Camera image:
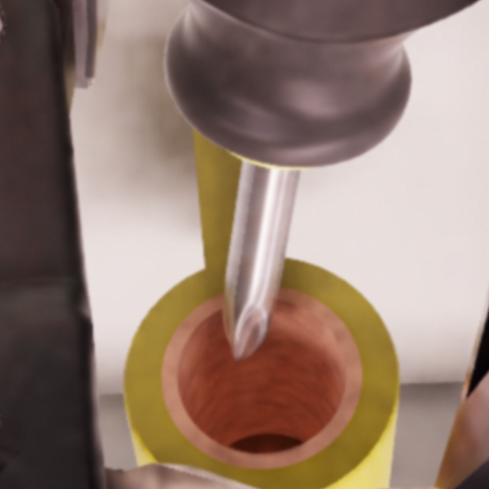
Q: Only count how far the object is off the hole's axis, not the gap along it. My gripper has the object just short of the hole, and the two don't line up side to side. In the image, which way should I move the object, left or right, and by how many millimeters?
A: Right, 2.4 mm
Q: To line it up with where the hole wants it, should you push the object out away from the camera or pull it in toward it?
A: Pull in
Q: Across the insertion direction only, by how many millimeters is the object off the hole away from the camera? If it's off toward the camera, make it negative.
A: +2.3 mm
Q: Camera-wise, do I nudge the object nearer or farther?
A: nearer
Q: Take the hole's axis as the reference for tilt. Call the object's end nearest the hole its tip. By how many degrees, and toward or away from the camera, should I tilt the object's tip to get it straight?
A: 12 degrees, away from the camera.
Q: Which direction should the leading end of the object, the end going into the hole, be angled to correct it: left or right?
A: right
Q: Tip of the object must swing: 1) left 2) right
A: 2
